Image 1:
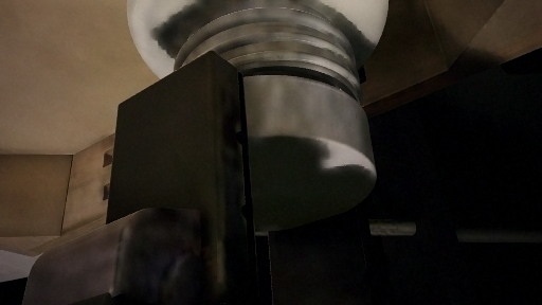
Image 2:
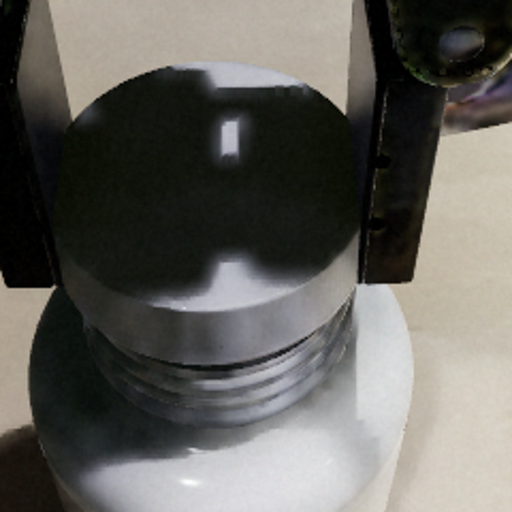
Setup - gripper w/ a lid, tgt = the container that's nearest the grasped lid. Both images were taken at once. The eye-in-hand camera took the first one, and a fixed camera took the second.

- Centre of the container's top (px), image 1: (270, 124)
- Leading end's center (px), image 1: (263, 140)
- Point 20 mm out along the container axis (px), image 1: (279, 222)
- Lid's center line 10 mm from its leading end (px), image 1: (266, 187)
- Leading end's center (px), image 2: (212, 228)
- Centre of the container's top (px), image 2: (217, 253)
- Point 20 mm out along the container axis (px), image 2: (212, 153)
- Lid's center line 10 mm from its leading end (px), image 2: (209, 179)
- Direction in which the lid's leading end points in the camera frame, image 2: [-0.01, 0.67, 0.74]
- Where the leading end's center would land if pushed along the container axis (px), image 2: (212, 239)
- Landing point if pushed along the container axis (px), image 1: (262, 130)
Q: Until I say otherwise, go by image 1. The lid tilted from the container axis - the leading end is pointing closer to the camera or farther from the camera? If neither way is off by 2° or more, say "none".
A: none
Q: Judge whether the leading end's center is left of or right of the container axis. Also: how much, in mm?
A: Left, 1.5 mm
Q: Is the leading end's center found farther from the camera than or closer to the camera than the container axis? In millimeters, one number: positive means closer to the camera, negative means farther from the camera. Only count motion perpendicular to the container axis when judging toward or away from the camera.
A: -1.7
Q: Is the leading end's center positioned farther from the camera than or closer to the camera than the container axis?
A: Farther
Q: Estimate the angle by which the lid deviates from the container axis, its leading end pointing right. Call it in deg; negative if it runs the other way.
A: 1
